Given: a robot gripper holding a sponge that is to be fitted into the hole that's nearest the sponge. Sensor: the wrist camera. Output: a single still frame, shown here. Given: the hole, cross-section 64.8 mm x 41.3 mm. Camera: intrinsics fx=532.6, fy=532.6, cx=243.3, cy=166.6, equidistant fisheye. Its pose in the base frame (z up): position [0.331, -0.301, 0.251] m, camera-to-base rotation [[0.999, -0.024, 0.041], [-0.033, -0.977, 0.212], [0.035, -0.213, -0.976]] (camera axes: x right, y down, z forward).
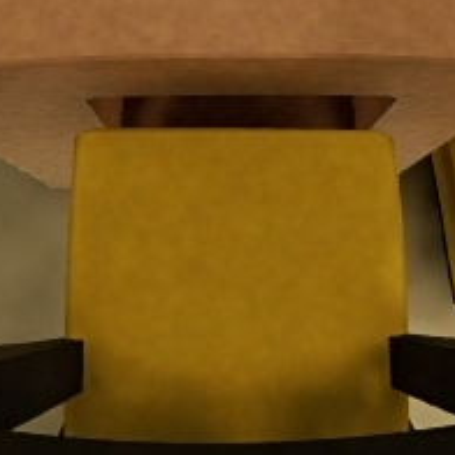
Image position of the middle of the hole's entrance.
[240, 124]
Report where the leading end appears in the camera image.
[233, 155]
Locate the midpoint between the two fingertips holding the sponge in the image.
[234, 360]
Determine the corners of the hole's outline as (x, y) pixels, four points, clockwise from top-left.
[83, 97], [400, 96], [354, 146], [120, 147]
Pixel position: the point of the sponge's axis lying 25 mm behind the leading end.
[234, 264]
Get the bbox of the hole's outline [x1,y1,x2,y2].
[83, 96, 400, 147]
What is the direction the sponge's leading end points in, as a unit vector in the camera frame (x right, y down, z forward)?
[-0.01, -0.96, 0.29]
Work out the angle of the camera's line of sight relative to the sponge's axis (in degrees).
72.1°
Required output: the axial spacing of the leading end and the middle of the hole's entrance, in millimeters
8 mm
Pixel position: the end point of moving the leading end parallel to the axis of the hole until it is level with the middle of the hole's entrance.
[233, 122]
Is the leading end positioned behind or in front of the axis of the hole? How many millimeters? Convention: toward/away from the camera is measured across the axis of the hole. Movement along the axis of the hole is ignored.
in front, 2 mm
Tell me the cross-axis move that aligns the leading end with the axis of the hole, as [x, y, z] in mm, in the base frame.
[1.8, 0.0, -1.6]
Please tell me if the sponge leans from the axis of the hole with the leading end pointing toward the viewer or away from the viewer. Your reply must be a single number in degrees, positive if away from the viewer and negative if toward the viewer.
4.4
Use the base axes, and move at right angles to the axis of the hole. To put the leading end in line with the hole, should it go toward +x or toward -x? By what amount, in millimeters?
+x, 2 mm
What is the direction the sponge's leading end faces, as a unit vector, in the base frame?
[0.03, 1.00, -0.08]
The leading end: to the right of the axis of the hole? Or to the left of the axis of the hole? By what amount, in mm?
left, 2 mm
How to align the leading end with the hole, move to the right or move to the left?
right
